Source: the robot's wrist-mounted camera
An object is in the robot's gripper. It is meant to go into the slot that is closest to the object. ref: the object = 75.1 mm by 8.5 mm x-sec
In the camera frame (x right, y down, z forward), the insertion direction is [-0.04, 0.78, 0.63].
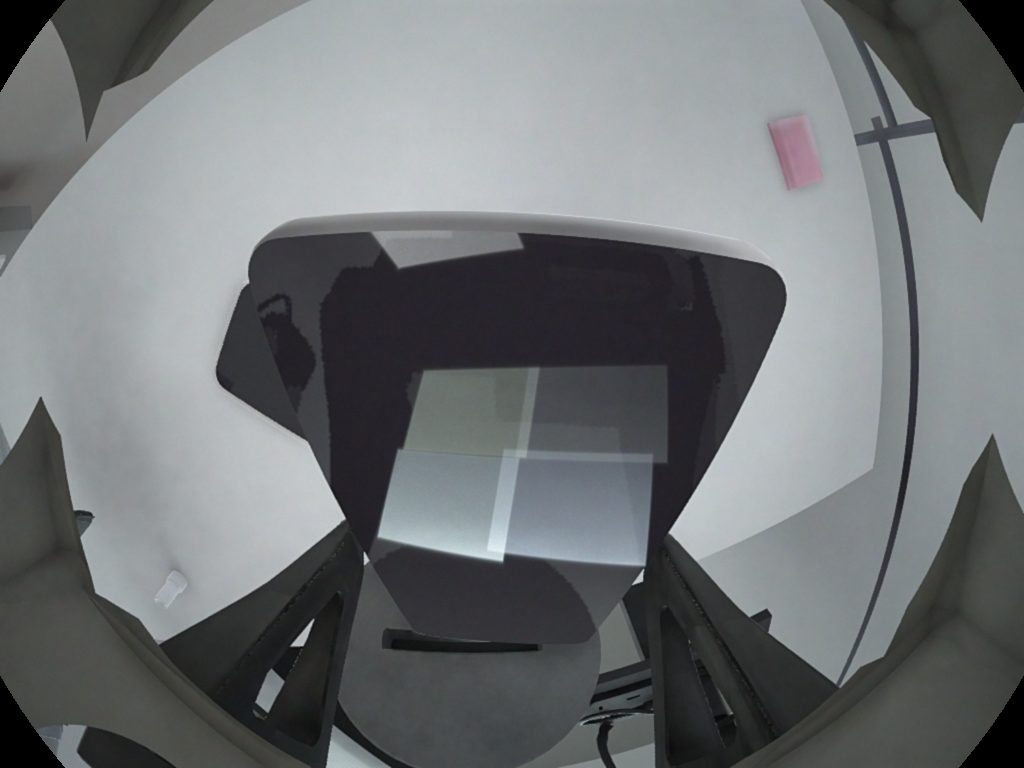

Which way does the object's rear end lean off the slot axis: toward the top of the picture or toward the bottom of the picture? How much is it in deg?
Down, 1°
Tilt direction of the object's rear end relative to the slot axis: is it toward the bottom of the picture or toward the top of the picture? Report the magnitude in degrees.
Down, 1°
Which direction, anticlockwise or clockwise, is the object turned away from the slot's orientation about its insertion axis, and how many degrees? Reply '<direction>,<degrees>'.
clockwise,6
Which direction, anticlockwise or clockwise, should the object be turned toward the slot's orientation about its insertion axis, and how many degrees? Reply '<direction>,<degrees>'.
anticlockwise,6
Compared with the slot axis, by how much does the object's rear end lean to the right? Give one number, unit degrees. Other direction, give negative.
-1
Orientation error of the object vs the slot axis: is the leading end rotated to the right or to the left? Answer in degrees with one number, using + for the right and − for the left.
1
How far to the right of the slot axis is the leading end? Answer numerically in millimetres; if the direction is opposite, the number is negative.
19
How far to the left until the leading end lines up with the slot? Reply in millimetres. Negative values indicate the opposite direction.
19
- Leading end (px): (500, 633)
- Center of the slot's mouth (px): (461, 642)
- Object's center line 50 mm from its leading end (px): (502, 596)
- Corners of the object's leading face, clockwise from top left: (423, 617), (579, 626), (580, 644), (420, 634)
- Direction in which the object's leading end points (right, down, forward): [-0.03, 0.76, 0.64]
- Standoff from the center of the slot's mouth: 20 mm
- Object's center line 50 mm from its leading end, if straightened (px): (503, 593)
